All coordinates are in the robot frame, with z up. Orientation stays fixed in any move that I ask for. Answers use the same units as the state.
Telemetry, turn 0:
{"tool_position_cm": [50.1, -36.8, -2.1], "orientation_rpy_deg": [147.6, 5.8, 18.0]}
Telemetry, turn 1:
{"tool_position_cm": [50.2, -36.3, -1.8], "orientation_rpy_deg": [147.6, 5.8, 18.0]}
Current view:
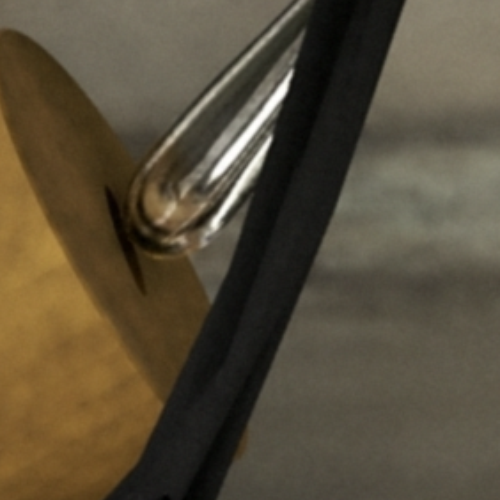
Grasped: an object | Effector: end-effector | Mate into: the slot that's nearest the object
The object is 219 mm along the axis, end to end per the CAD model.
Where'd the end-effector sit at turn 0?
[50.1, -36.8, -2.1]
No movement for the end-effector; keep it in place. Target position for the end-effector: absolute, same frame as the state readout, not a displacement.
[50.2, -36.3, -1.8]
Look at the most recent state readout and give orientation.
[147.6, 5.8, 18.0]
